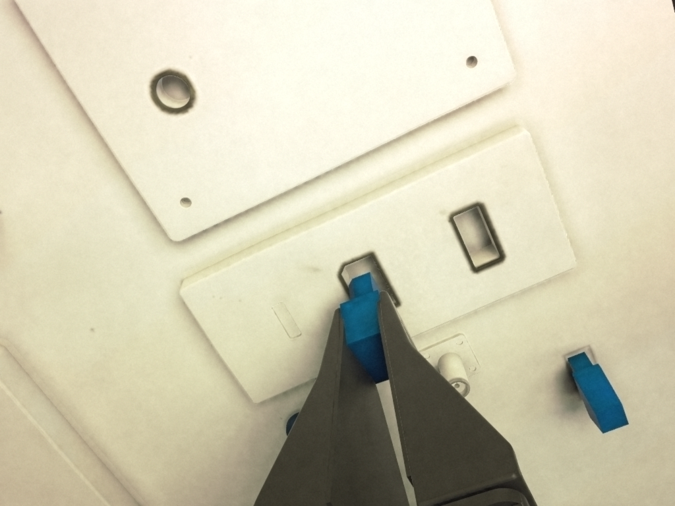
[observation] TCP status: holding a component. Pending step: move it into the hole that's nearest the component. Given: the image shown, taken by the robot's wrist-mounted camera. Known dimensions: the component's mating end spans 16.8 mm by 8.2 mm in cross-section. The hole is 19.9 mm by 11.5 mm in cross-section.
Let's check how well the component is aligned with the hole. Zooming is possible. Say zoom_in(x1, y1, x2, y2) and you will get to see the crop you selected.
zoom_in(290, 240, 440, 390)
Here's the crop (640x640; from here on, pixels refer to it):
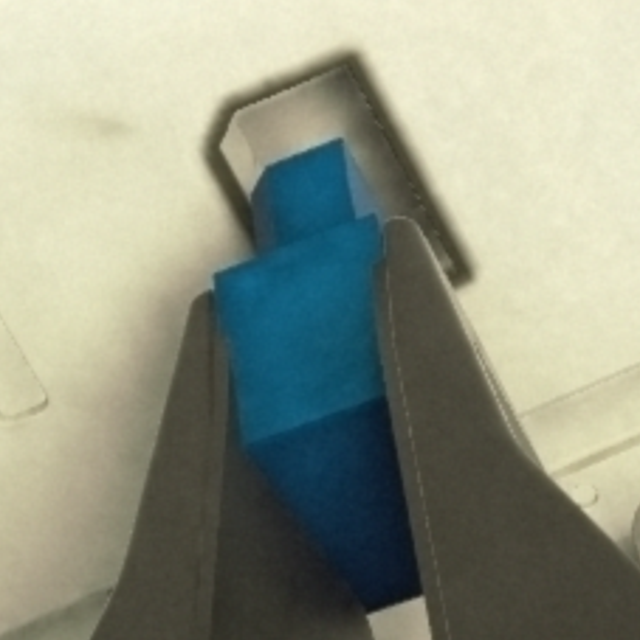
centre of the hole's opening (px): [332, 201]
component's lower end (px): [333, 227]
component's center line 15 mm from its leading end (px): [359, 382]
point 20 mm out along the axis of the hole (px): [360, 343]
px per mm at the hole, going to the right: 13.5
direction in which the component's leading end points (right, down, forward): [-0.09, -0.67, 0.74]
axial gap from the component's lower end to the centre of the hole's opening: 4 mm
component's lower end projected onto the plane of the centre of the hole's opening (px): [328, 203]
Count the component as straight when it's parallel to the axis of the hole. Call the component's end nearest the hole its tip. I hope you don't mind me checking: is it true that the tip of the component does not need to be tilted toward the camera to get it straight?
Yes
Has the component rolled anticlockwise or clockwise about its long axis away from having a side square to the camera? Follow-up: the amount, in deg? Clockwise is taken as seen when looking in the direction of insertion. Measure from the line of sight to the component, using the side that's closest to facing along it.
anticlockwise, 15.3°
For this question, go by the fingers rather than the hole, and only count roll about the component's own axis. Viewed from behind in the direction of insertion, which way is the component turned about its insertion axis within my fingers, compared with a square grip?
Clockwise
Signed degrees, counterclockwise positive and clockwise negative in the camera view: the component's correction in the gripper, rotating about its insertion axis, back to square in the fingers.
1.6°
